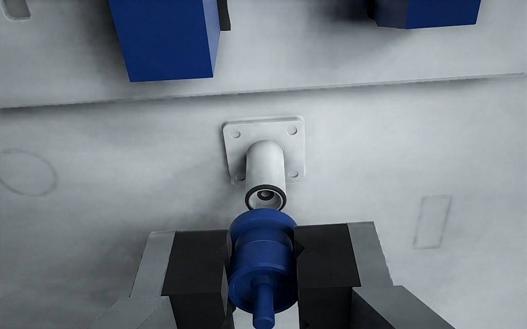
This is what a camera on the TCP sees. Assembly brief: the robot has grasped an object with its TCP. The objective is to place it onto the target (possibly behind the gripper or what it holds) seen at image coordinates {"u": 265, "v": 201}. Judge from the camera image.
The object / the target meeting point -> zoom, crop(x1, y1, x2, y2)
crop(170, 109, 390, 329)
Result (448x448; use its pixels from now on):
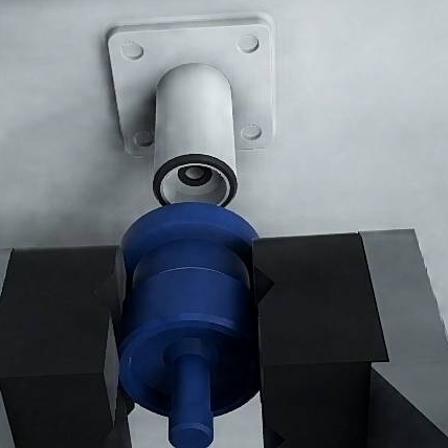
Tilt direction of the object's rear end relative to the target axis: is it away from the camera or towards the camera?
towards
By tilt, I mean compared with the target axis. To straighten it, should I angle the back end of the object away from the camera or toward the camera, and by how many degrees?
Away from the camera, 6 degrees
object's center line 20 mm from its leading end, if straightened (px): (192, 433)
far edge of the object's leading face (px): (191, 308)
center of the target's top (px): (195, 189)
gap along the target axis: 3 mm
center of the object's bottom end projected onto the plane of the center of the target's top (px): (190, 232)
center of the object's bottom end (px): (191, 256)
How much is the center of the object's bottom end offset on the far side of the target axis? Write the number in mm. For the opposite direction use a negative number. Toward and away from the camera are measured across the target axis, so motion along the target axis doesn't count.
6
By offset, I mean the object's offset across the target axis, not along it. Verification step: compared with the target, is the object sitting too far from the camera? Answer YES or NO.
YES
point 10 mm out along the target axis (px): (196, 265)
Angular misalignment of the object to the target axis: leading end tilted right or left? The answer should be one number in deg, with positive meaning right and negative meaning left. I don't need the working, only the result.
0
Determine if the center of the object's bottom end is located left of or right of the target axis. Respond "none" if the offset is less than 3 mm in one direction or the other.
none
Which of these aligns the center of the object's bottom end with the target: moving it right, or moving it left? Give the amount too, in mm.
0 mm
